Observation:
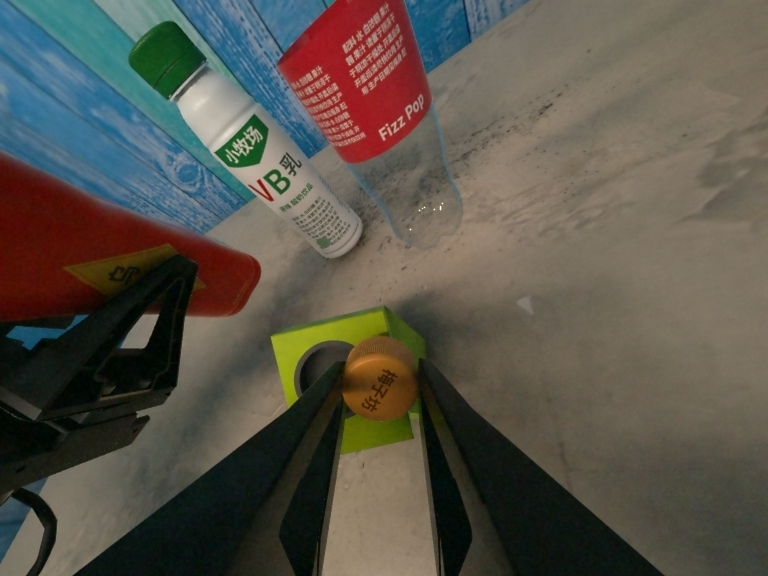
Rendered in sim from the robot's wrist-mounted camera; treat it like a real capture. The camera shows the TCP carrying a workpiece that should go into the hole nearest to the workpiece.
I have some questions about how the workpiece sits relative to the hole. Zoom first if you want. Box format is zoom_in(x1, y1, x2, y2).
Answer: zoom_in(210, 190, 520, 500)
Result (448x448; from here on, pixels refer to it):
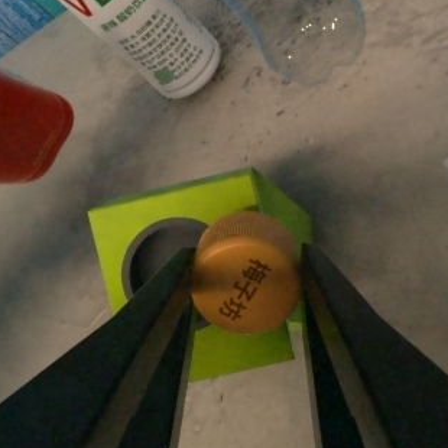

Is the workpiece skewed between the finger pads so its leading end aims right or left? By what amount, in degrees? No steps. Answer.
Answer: right, 0.3°

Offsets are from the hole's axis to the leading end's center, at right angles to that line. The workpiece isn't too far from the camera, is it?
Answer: No, it isn't.

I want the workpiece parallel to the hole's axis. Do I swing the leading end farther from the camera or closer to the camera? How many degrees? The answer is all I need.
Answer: farther, 12.7°

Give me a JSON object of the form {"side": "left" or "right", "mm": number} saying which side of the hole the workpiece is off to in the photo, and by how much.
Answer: {"side": "right", "mm": 18.3}

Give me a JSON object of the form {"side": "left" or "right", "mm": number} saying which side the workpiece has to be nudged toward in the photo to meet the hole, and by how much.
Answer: {"side": "left", "mm": 18.3}

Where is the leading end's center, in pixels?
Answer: (247, 256)

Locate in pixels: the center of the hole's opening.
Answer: (179, 275)

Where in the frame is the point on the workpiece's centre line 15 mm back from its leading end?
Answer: (245, 290)

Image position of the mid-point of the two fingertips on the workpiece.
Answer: (247, 262)

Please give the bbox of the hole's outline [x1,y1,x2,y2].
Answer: [129, 225, 230, 325]

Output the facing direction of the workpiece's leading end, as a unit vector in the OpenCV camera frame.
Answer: [0.02, -0.25, 0.97]

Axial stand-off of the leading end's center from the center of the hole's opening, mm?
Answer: 7.7 mm

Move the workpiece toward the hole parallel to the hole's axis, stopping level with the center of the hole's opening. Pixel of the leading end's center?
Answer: (248, 247)
